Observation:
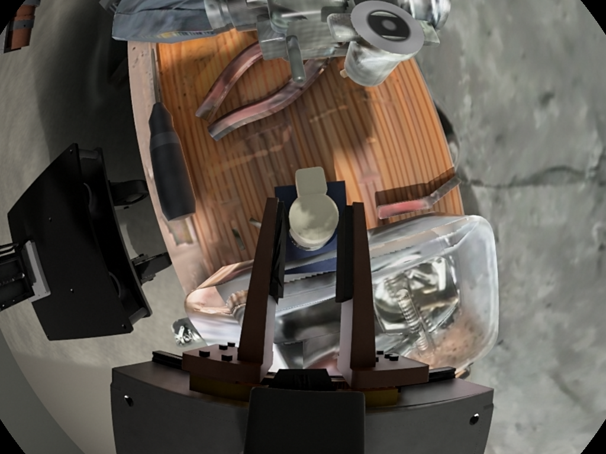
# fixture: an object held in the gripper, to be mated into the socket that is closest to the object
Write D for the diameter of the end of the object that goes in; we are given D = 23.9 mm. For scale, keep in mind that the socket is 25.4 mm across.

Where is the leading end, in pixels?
(309, 229)
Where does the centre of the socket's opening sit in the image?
(316, 226)
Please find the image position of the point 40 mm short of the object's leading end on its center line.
(314, 214)
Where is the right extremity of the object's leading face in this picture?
(331, 229)
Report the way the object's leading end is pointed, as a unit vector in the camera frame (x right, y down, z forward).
[-0.02, 0.17, 0.99]
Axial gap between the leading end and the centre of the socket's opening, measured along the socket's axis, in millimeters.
Can't tell exactly from nearly end-on: probably 0 to 16 mm. A look from the side would help.
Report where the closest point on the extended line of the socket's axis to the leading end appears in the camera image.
(317, 227)
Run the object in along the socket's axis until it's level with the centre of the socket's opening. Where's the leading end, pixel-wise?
(309, 228)
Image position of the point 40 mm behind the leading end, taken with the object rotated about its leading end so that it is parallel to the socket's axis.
(311, 244)
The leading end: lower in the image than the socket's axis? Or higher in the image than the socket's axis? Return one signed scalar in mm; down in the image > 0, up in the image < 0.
1.1
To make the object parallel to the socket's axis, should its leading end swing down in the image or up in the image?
up
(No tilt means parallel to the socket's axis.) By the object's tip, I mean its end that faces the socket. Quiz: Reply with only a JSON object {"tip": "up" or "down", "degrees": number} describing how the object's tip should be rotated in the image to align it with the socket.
{"tip": "up", "degrees": 17}
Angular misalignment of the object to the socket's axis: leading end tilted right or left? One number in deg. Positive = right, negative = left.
-2
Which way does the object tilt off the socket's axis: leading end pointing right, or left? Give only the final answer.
left
